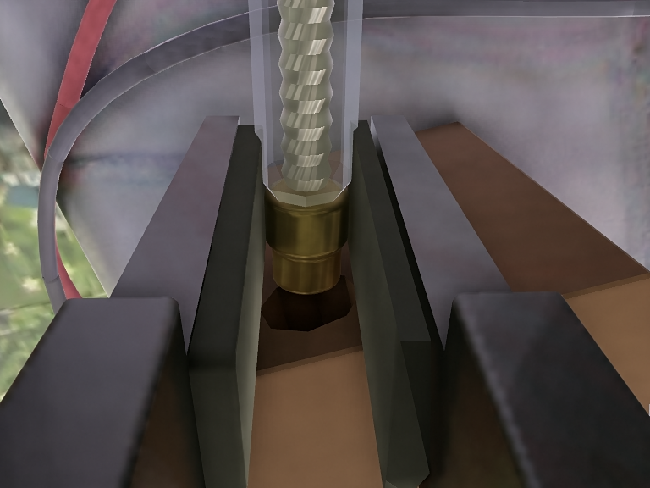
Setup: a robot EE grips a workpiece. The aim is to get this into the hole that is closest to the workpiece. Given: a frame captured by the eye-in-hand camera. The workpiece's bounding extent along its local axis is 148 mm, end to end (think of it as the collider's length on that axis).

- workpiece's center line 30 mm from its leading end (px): [305, 54]
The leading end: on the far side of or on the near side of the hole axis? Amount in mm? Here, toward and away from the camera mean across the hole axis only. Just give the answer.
far side, 3.4 mm
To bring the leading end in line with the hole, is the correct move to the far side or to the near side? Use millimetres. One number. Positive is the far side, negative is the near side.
-3.4
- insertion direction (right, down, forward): [0.20, 0.87, 0.45]
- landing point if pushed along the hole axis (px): [308, 287]
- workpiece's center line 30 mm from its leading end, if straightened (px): [249, 57]
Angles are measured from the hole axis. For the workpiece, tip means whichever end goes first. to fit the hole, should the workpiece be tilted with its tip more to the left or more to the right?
right
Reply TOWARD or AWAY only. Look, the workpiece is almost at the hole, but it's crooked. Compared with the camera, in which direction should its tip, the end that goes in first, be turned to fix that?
TOWARD
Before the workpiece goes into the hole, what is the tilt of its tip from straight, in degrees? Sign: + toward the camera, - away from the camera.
-5°
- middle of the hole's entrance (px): [309, 300]
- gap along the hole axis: 1.2 mm
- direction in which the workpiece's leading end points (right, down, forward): [-0.01, 0.86, 0.50]
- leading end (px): [306, 280]
